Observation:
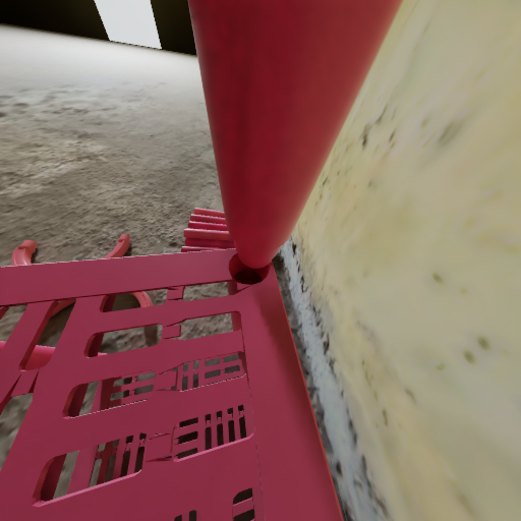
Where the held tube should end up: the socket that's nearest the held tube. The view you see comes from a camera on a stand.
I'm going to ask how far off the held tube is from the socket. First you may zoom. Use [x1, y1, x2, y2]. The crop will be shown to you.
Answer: [130, 90, 360, 320]
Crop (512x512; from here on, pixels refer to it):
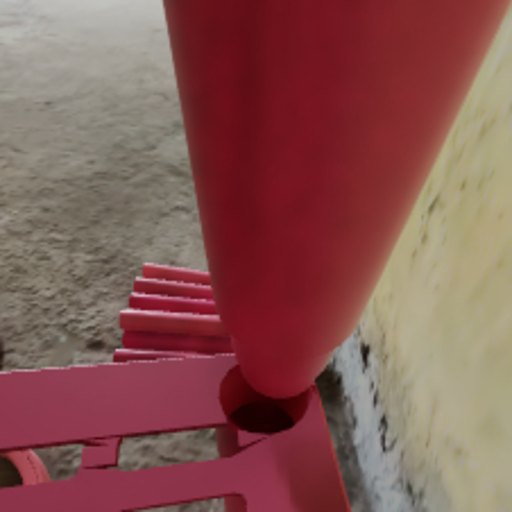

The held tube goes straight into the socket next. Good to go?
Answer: Not yet. Tilt the held tube's rear end 10° to the far side, pivoting on its lower end. Shift the held tube 2.4 mm left and 4.5 mm to the near side. Then push it straight in.

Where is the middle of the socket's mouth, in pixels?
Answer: (264, 393)

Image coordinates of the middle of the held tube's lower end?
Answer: (279, 361)

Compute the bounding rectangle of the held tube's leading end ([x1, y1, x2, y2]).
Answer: [240, 327, 318, 398]

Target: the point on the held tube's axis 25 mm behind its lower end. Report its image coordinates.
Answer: (289, 291)

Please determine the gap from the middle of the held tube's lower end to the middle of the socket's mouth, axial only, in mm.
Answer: 7.2
